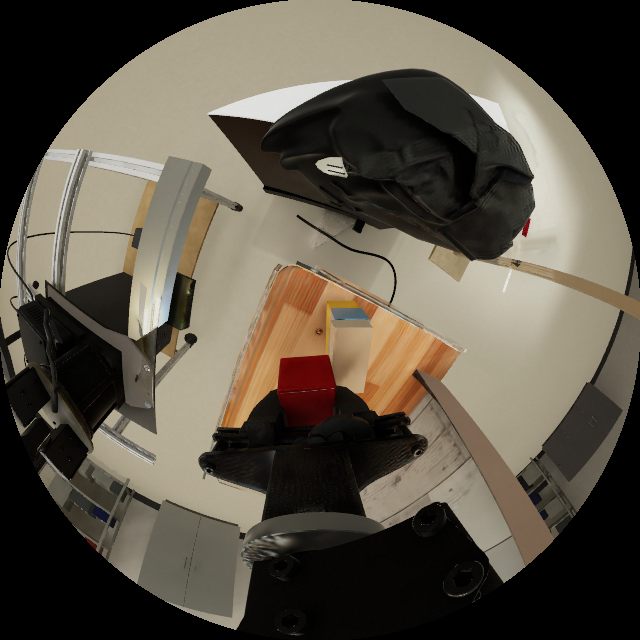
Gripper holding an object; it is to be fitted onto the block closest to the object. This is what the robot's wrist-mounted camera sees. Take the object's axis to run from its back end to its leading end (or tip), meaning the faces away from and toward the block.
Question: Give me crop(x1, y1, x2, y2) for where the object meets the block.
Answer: crop(180, 230, 420, 470)
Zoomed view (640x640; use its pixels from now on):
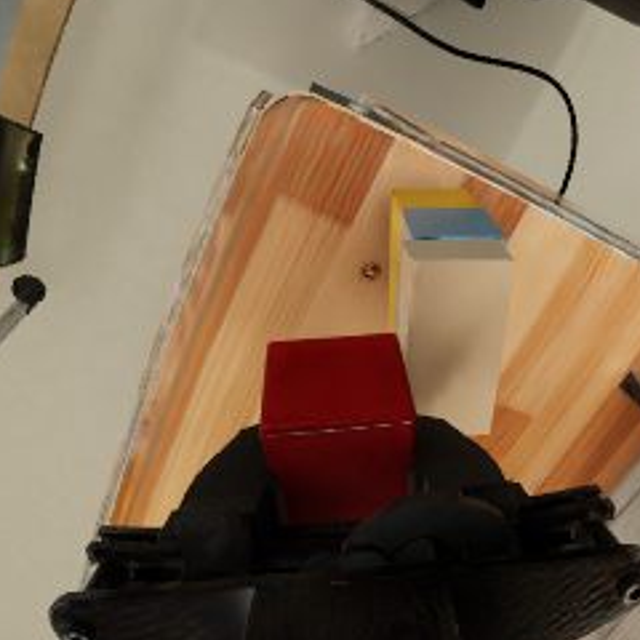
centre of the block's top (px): (454, 357)
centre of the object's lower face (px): (342, 428)
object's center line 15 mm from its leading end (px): (345, 472)
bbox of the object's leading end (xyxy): [266, 327, 403, 504]
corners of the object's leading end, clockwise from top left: (266, 338), (397, 327), (403, 495), (300, 504)
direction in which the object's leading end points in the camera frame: [-0.08, -0.45, 0.89]
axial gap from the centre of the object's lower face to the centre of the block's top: 21.1 mm
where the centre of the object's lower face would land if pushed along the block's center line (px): (340, 382)
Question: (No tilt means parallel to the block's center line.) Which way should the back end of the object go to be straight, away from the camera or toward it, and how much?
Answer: Toward the camera, 6 degrees.
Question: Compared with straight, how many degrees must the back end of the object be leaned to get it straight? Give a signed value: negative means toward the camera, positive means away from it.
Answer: -6°
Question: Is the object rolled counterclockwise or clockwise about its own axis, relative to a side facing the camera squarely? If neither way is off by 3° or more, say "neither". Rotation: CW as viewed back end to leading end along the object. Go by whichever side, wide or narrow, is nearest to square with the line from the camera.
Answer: neither
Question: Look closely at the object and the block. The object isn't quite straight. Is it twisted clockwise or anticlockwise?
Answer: anticlockwise
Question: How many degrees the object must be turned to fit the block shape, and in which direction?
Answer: 5° clockwise
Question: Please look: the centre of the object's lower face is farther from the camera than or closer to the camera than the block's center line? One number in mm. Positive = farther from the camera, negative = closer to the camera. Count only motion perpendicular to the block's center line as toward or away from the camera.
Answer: 1.2
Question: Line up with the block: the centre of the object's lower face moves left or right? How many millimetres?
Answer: 33.3 mm right
